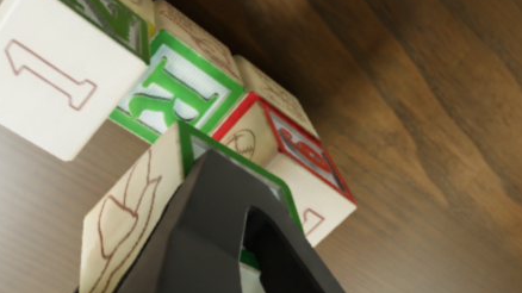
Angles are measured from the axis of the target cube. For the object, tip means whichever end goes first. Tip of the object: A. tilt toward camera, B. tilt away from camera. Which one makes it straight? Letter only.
B
